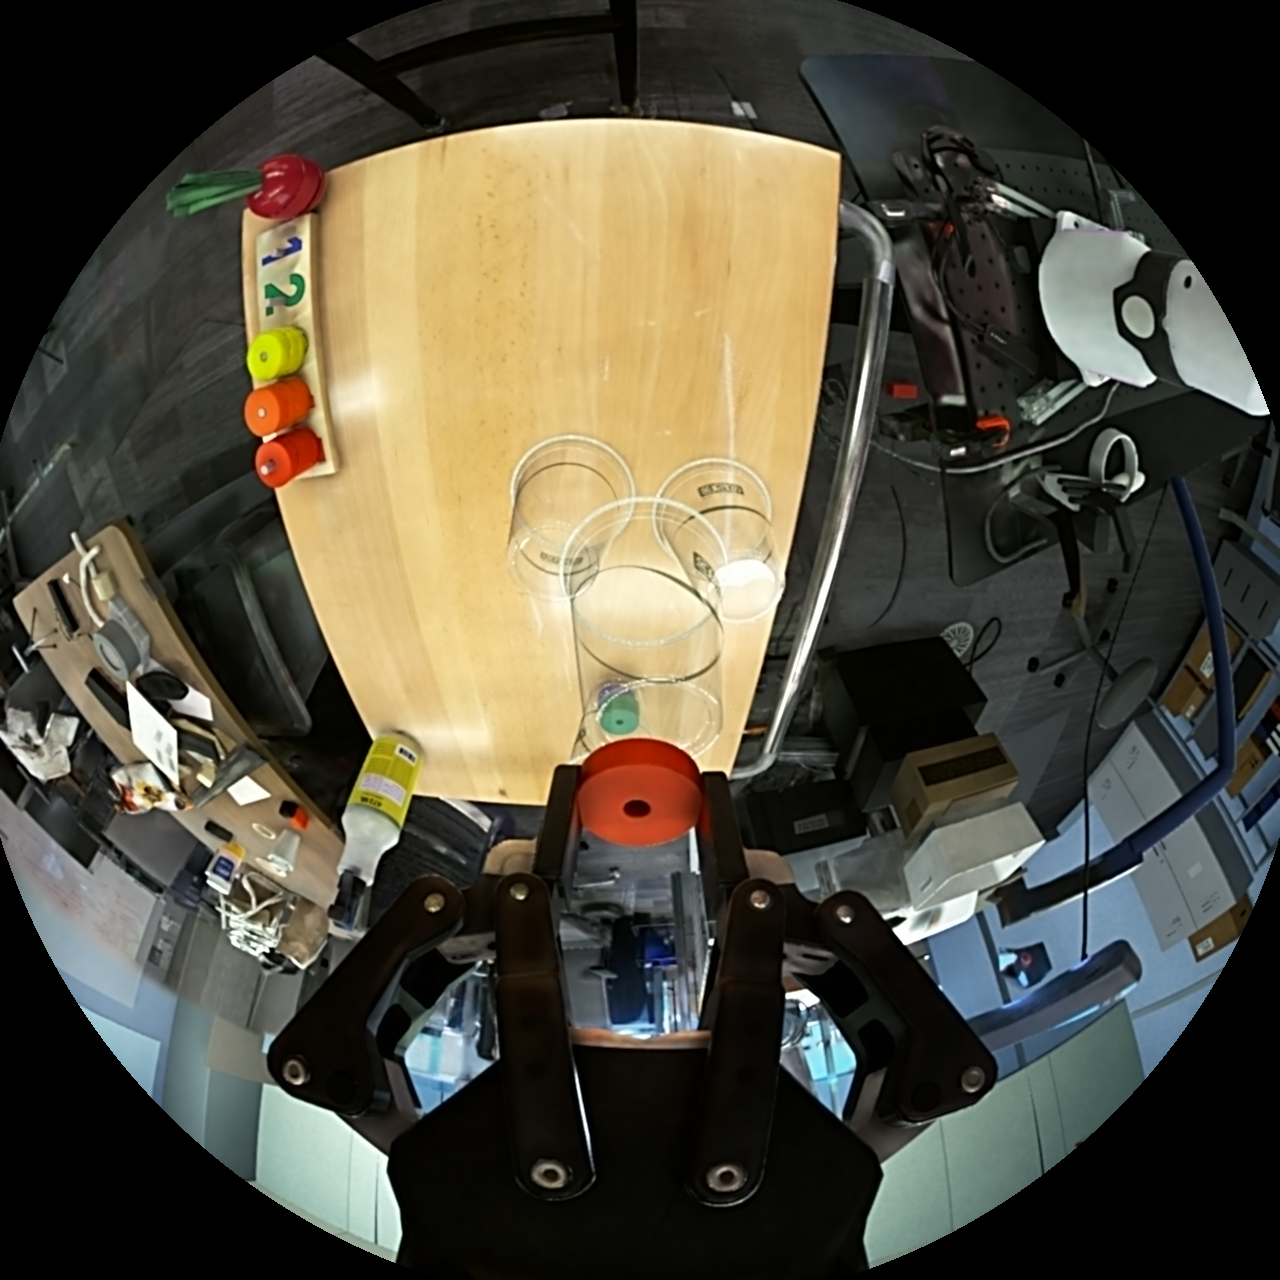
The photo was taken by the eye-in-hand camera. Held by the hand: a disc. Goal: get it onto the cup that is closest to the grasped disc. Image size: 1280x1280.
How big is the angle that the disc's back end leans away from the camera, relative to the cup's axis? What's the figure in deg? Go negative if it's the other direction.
-9

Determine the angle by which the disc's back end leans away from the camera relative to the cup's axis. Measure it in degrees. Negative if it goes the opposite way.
-9

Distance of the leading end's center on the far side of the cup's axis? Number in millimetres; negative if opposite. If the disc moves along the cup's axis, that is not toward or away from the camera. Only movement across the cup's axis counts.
-12.1

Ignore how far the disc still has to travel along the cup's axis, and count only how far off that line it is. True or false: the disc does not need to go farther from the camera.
False

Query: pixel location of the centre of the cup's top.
[654, 722]

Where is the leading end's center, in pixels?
[639, 783]

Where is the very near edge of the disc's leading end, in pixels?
[636, 736]

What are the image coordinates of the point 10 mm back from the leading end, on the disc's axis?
[639, 808]

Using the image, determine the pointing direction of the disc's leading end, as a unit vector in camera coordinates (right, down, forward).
[0.00, -0.48, 0.88]

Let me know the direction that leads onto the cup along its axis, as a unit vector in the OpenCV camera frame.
[-0.03, -0.61, 0.79]

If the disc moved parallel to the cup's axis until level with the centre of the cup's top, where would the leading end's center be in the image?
[636, 699]
